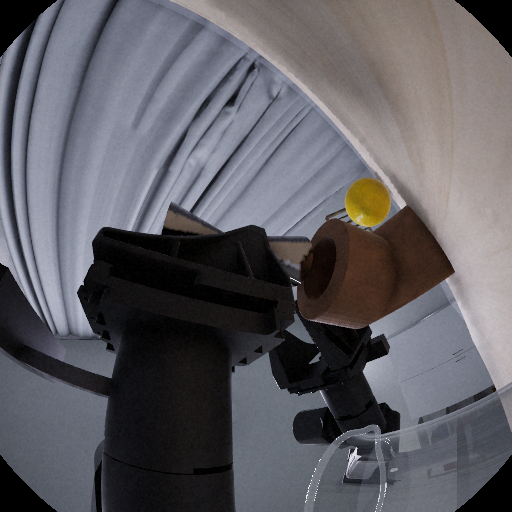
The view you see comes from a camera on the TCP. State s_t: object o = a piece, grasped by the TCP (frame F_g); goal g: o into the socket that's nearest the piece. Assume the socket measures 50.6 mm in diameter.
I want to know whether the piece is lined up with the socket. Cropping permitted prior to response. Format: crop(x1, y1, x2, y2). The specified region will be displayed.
crop(90, 150, 390, 450)
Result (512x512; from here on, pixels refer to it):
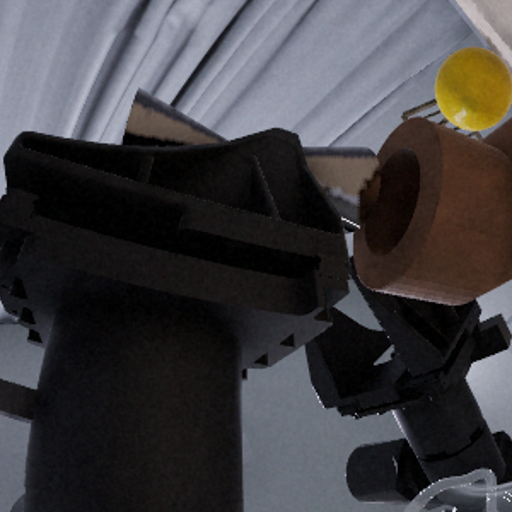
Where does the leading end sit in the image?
(353, 189)
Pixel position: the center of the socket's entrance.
(389, 201)
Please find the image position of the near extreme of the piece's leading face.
(378, 196)
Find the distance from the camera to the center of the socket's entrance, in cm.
17.4 cm
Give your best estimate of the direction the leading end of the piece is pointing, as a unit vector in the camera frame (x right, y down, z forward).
[0.90, 0.23, 0.37]
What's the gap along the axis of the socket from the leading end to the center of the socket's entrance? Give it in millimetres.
8 mm
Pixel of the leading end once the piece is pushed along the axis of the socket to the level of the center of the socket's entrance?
(368, 193)
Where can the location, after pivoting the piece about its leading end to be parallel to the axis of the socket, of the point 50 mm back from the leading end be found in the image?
(260, 162)
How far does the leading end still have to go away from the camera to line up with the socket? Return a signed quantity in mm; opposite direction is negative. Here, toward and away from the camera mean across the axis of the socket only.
-29
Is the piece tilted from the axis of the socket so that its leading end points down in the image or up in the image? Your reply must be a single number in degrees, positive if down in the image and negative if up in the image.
-2
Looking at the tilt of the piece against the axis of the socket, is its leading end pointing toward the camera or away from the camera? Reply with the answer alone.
away
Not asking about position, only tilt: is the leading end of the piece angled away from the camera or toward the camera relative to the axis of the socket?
away
